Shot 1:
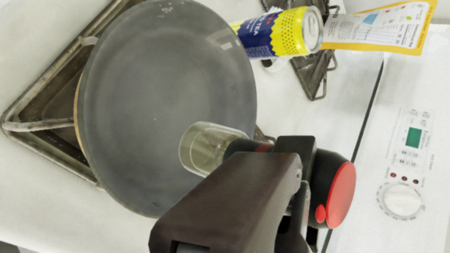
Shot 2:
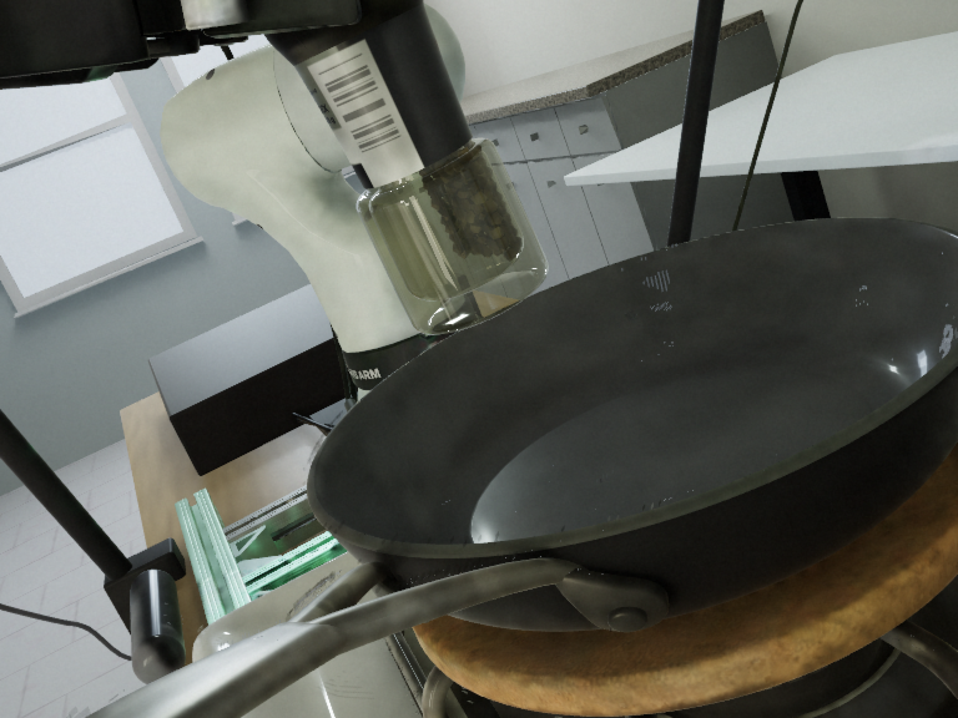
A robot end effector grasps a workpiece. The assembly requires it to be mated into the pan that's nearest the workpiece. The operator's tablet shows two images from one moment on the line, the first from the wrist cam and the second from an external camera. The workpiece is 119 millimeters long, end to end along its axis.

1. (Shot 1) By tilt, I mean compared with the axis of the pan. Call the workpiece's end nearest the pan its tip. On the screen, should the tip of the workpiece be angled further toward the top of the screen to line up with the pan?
No

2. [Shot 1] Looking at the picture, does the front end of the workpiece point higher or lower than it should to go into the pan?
higher

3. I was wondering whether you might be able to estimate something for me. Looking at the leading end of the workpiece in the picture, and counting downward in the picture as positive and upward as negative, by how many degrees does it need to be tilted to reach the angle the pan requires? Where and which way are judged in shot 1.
+5°

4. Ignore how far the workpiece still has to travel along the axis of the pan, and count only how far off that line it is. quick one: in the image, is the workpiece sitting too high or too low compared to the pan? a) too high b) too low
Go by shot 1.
b

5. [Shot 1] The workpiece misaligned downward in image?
Yes

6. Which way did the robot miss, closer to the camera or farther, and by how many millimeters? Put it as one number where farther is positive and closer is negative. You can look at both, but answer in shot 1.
-18 mm

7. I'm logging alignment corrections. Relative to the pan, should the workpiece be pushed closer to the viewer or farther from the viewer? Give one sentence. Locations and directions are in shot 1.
It should be pushed farther from the viewer.
